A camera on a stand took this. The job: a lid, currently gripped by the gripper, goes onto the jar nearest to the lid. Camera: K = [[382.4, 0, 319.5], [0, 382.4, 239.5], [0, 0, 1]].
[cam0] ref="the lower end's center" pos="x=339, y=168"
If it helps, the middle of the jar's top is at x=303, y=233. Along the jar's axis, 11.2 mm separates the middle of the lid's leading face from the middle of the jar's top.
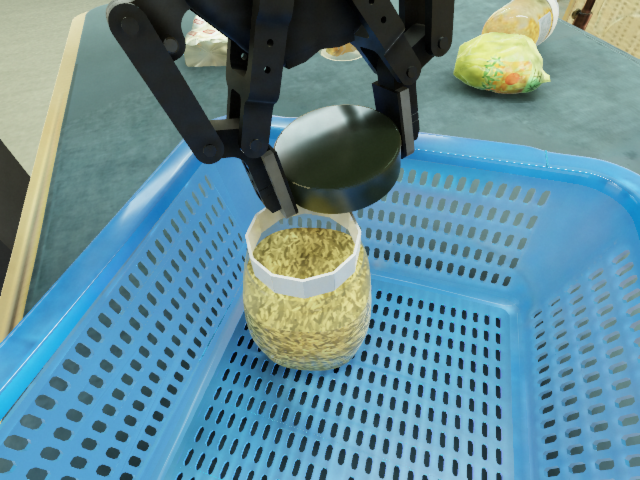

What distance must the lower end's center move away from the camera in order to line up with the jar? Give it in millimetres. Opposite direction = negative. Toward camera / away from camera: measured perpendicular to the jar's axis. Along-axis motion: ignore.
-34.9
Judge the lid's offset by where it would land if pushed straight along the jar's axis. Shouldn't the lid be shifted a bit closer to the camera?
Yes
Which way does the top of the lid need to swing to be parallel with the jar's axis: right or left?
right
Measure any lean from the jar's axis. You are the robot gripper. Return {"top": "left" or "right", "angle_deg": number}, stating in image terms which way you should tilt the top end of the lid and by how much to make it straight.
{"top": "right", "angle_deg": 6.9}
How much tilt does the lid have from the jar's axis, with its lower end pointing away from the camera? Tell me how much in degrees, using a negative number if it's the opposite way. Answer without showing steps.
3.4
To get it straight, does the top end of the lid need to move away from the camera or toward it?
Away
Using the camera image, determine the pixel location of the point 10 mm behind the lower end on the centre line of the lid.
x=336, y=154
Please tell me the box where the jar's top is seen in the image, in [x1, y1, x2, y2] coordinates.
[245, 194, 360, 281]
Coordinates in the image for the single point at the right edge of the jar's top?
x=360, y=231
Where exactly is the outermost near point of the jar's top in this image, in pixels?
x=302, y=281
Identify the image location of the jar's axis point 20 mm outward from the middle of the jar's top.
x=300, y=204
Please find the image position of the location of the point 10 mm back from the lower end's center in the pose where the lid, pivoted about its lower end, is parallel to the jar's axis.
x=339, y=153
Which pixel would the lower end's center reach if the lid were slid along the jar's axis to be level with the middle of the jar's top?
x=338, y=184
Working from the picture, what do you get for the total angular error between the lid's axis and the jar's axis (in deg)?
7.7
